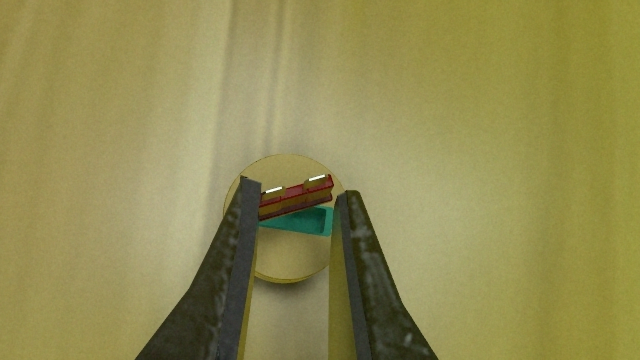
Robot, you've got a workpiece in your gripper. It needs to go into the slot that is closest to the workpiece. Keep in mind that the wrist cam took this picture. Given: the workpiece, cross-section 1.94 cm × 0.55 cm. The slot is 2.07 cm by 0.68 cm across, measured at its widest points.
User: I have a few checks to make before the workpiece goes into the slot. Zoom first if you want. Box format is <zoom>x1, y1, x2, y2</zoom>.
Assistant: <zoom>220, 150, 370, 300</zoom>
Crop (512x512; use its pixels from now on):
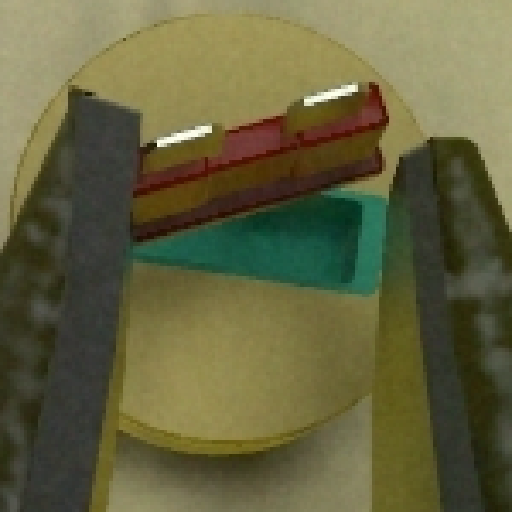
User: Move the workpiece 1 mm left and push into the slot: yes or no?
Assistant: No. That move goes the wrong way. Roll the workpiece 25 degrees clockwise, as seen from its upper end. Move the workpiece 1 mm right. Then slide it straight in.
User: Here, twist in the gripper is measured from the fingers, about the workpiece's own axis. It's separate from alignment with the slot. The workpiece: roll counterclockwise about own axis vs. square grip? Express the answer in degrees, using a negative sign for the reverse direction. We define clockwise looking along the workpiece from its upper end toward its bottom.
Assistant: 21
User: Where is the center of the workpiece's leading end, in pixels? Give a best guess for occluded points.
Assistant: (240, 177)
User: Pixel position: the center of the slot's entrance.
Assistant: (230, 223)
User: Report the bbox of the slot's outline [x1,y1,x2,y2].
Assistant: [93, 161, 364, 285]
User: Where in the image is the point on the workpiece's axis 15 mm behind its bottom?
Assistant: (253, 130)
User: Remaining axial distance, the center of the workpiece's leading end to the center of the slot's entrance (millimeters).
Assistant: Can't tell exactly when looking along the axis: probably 13 to 32 mm. A look from the side would help.
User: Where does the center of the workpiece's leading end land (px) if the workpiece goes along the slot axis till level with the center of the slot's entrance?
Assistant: (223, 223)
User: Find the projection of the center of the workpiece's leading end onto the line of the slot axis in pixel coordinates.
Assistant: (247, 177)
